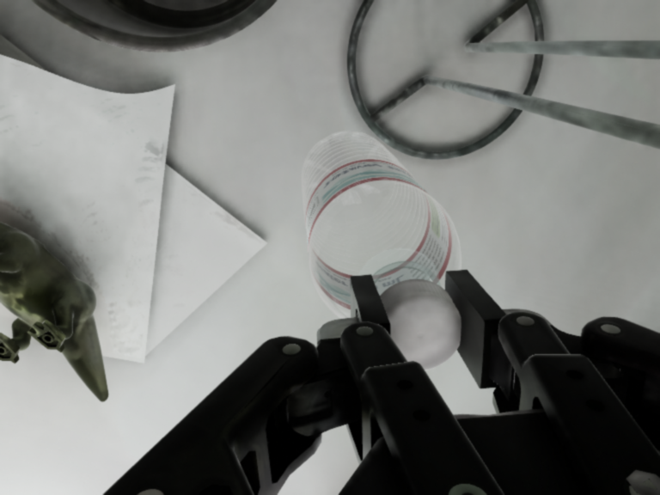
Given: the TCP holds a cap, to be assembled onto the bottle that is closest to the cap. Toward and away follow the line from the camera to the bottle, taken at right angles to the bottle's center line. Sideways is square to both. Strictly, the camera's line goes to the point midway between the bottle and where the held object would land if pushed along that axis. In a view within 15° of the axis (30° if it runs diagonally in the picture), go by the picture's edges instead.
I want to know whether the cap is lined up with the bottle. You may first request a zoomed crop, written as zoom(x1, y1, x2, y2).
zoom(310, 220, 490, 400)
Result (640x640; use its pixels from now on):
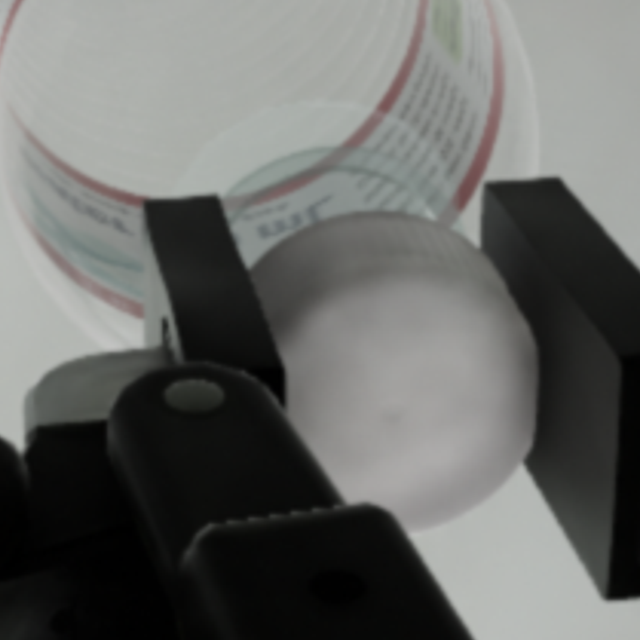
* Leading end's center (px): [365, 349]
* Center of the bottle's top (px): [329, 283]
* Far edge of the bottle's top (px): [381, 395]
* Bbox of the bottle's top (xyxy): [186, 151, 470, 408]
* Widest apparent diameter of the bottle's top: 293 px
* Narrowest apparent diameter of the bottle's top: 247 px
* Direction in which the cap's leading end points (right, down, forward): [-0.06, -0.34, 0.94]
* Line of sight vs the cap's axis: 31°
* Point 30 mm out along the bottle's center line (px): [409, 457]
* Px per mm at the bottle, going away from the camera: 8.9
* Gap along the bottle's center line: 12.9 mm
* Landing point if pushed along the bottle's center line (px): [334, 282]

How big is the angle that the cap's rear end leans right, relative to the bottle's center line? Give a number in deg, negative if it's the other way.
0

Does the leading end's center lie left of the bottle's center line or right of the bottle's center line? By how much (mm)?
Right, 0.5 mm

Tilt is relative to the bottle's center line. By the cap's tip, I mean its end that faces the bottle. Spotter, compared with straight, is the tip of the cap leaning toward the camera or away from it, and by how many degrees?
Away from the camera, 3°
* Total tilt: 3°
